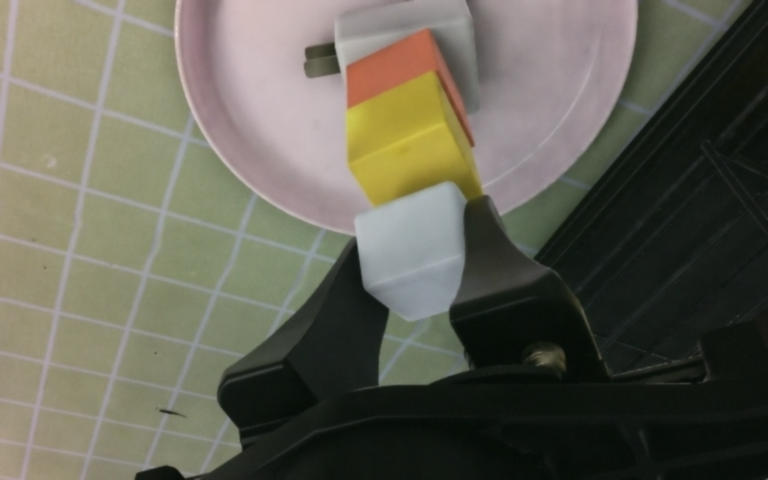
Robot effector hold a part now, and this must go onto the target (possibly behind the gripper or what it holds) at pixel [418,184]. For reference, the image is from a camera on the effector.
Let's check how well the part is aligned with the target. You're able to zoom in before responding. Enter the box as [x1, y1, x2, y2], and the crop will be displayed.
[260, 60, 510, 310]
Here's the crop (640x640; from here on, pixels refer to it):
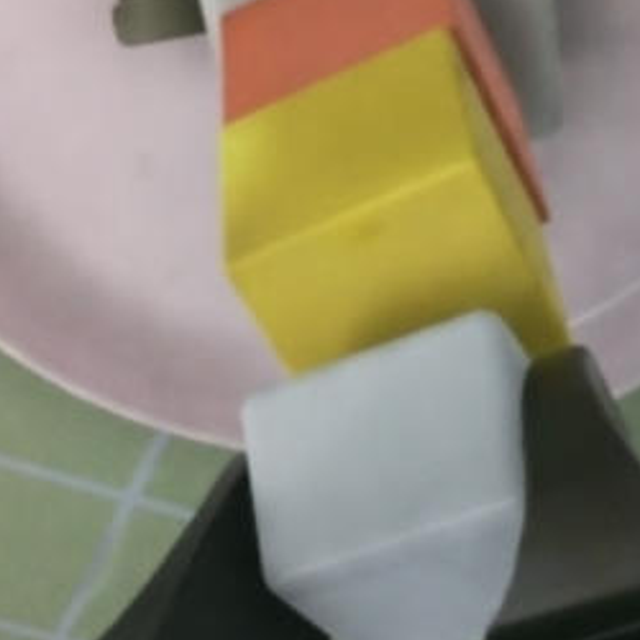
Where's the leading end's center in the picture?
(413, 402)
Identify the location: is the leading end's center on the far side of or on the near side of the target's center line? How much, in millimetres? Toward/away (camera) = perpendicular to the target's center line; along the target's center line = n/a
far side, 6.0 mm
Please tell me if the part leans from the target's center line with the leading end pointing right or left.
left
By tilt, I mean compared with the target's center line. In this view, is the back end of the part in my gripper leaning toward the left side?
No
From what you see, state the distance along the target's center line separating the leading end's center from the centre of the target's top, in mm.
9.2 mm
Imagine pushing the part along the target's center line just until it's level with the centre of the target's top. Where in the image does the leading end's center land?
(406, 357)
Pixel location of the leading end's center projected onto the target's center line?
(411, 363)
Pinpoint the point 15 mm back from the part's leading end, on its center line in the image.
(433, 511)
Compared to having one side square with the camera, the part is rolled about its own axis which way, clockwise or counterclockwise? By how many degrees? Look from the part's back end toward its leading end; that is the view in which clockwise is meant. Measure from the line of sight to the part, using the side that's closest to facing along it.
counterclockwise, 16°
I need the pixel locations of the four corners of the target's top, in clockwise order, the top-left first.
(218, 270), (479, 156), (580, 363), (339, 460)
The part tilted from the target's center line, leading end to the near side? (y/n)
yes
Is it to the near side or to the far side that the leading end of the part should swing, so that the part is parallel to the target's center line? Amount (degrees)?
far side, 22°
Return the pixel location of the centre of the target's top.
(404, 318)
